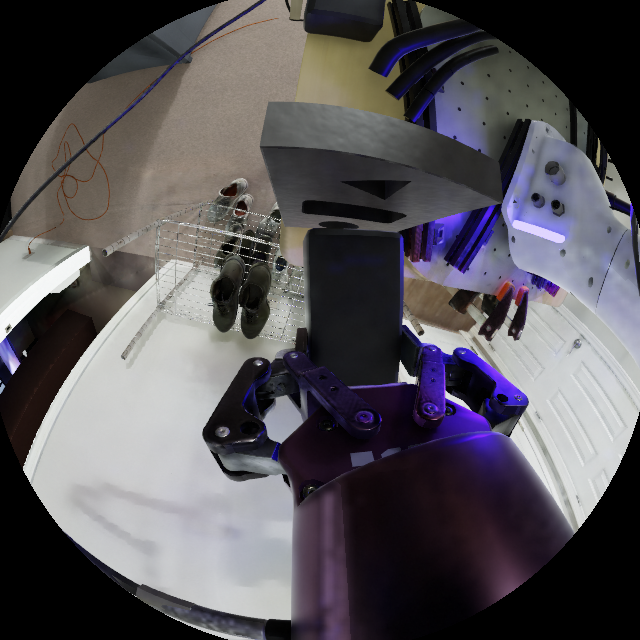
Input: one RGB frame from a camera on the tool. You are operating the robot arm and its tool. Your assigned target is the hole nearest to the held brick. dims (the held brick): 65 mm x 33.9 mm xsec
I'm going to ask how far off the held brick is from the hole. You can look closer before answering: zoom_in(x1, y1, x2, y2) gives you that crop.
zoom_in(240, 180, 490, 430)
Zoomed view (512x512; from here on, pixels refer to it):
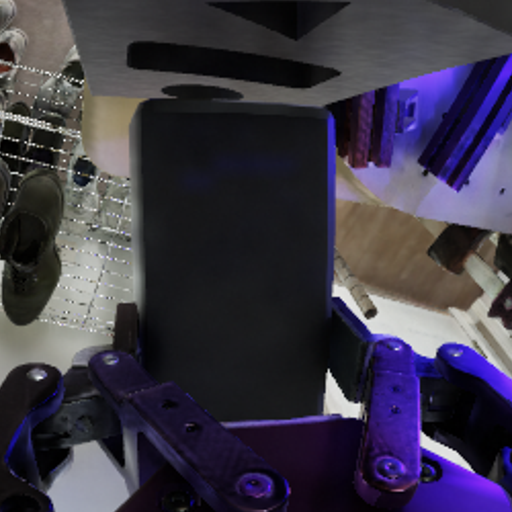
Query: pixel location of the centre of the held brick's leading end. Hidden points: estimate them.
x=228, y=106
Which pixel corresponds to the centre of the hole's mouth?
x=230, y=66
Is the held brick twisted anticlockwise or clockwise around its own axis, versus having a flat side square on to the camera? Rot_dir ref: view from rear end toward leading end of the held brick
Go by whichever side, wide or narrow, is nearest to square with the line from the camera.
clockwise
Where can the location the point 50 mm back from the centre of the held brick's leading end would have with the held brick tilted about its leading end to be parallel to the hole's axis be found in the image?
x=217, y=253
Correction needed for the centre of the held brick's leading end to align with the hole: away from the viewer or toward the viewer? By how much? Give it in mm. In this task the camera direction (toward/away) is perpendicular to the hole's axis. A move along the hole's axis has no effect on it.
Can't tell exactly from this view: probably between 9.0 mm toward and 3.0 mm away. I'd look again from closer, or from another side.
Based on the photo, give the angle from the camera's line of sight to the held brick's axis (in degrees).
80°
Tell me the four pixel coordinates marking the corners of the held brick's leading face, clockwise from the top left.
x=140, y=95, x=333, y=104, x=294, y=117, x=131, y=113
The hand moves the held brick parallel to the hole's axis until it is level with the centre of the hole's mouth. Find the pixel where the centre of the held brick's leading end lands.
x=231, y=68
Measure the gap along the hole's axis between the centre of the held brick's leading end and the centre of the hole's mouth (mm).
13.4 mm
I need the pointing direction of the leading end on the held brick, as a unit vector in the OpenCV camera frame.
[-0.02, -0.98, -0.20]
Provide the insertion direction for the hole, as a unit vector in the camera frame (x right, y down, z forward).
[0.07, -0.97, -0.22]
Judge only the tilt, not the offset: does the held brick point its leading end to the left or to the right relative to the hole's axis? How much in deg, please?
left, 5°
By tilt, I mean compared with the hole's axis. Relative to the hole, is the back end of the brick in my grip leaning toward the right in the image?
Yes
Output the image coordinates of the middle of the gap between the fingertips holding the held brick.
x=227, y=320
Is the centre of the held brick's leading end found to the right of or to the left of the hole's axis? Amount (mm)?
right, 0.4 mm
